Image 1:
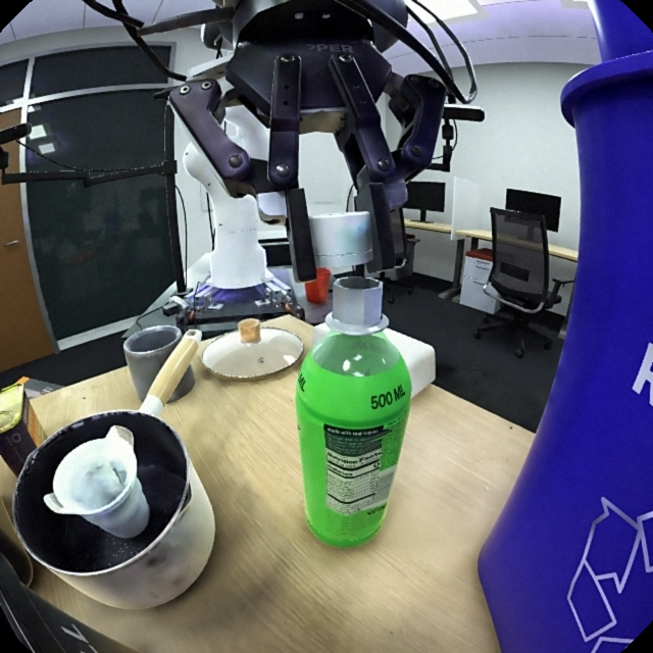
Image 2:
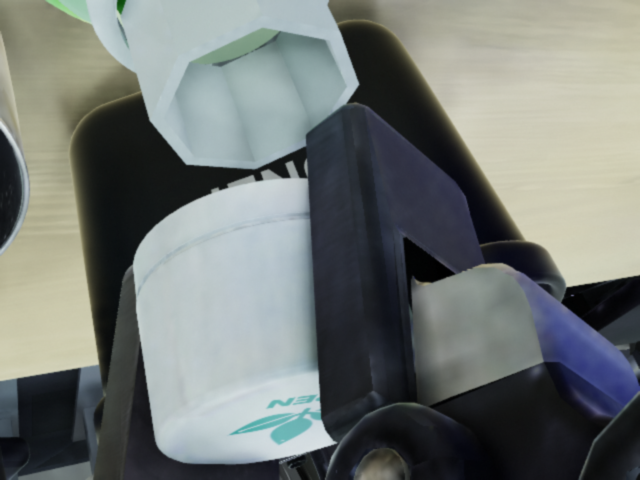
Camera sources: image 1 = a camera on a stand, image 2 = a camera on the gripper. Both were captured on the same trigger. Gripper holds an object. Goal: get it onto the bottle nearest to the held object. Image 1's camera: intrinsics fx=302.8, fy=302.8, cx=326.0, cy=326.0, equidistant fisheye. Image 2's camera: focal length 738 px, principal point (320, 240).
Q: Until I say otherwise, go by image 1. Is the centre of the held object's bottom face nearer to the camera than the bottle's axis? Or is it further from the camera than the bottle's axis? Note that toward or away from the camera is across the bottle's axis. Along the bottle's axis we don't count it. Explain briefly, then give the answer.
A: Image 1: leading end at (339, 260), bottle at (358, 282)
Image 2: leading end at (259, 251), bottle at (258, 102)
Let g be the gap along the axis, d the offset away from image 1's camera, and s the offset to the right in image 1
s ≈ -8.9 mm
In image 1 it looks 9.5 mm out along the axis: 0.96 g + 0.27 d + 0.01 s = 9.5
In image 2 it looks 16.2 mm out along the axis: 0.76 g - 0.63 d - 0.18 s = 16.2
Solving: g = 12.3 mm, d = -8.3 mm
So: Nearer
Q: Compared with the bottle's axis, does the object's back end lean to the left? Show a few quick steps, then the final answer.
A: Leading end at (339, 260)
20 mm back along its center line: (335, 215)
If it were straight, that would be at (339, 215)
The difference has a component of 4.2 px to the left
At about 2.35 px/mm, that's 4.2 / 2.35 = 1.8 mm
Its back end leans asin(1.8 / 20) = 5° that way, so its leading end points to the right
So: Yes
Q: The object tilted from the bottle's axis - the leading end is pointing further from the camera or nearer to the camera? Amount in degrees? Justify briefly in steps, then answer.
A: If it were straight, the object would be seen about 78° from end-on
It's seen about 80° from end-on
Its back end leans 80 - 78 = 2° further from the camera, so its leading end points nearer to the camera
So: 2 degrees nearer
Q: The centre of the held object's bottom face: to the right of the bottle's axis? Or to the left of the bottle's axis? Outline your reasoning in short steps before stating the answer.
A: Leading end at (339, 260), bottle at (358, 282)
Gap along the axis ≈ 12.3 mm
Pushed straight on, it lands at (339, 287)
Its miss has a component of 19.2 px to the left
Scale that way ≈ 2.15 px/mm
Offset = 19.2 / 2.15 = 8.9 mm
So: Left
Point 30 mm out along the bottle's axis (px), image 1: (359, 219)
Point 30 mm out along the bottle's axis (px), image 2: (348, 332)
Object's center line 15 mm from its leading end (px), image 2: (286, 369)
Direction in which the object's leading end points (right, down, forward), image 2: [-0.23, -0.84, 0.48]
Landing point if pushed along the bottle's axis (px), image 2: (232, 171)
